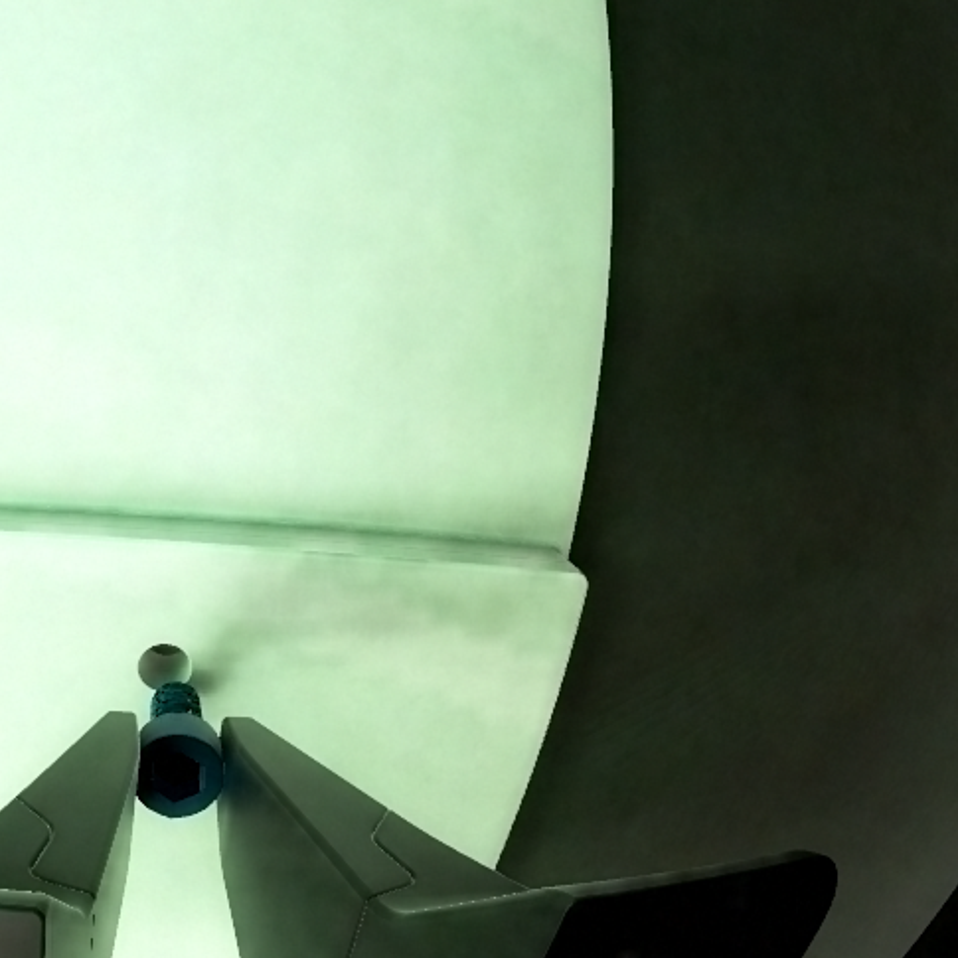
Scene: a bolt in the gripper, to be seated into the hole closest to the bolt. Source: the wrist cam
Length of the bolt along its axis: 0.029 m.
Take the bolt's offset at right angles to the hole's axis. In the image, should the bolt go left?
Yes

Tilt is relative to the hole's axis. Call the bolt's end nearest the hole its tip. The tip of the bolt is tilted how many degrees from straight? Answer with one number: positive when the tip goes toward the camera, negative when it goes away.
-9°

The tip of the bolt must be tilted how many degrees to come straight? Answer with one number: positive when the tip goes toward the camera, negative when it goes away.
+9°

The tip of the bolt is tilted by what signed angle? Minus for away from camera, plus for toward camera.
-9°

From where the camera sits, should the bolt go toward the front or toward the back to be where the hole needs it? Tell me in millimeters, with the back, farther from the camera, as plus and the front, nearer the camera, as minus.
-4.4 mm

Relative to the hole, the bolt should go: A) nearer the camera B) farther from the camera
A

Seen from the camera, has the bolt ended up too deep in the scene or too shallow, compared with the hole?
Too deep
